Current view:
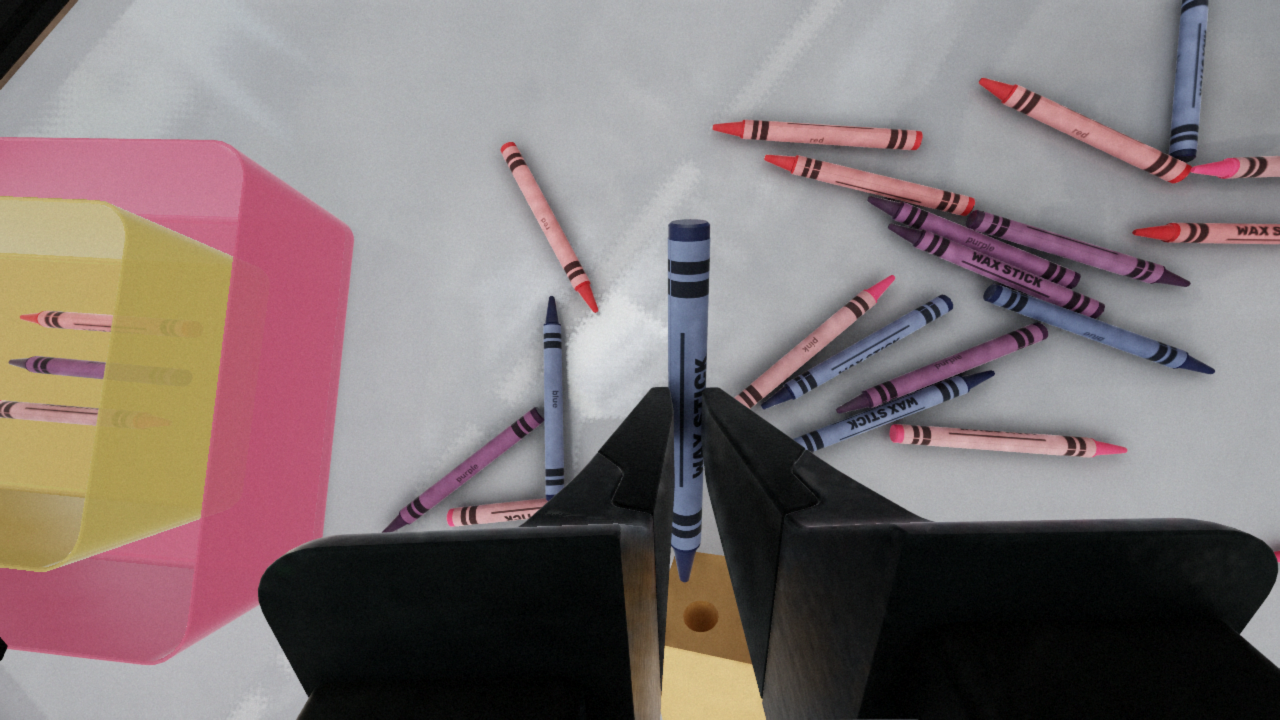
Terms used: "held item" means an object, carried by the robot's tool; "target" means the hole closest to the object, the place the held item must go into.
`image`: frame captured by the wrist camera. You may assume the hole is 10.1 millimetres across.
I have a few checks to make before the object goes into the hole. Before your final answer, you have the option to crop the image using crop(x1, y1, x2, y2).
crop(520, 420, 790, 690)
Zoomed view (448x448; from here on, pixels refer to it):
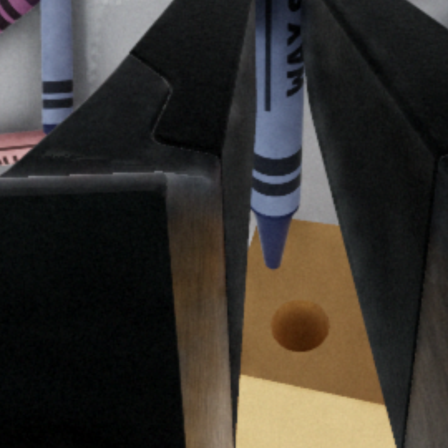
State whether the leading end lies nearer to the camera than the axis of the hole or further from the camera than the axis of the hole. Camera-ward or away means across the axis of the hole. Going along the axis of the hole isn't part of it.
Nearer
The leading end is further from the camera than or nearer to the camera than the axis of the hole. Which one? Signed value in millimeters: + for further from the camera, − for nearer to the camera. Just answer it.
-3.3
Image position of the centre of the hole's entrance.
[300, 324]
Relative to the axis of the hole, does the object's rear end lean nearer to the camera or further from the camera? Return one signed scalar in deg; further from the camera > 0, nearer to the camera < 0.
0
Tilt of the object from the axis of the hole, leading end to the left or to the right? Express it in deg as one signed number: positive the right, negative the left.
-7
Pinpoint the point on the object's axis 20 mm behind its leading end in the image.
[274, 167]
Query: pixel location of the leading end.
[272, 265]
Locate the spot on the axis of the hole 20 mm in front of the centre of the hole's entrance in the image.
[287, 241]
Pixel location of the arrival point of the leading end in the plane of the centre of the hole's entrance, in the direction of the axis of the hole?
[286, 344]
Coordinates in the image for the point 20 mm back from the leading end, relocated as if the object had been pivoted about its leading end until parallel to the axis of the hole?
[257, 170]
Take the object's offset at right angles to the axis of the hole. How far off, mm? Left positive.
2.9 mm
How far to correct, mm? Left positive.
-2.9 mm
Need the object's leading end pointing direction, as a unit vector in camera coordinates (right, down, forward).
[0.03, 0.91, 0.40]
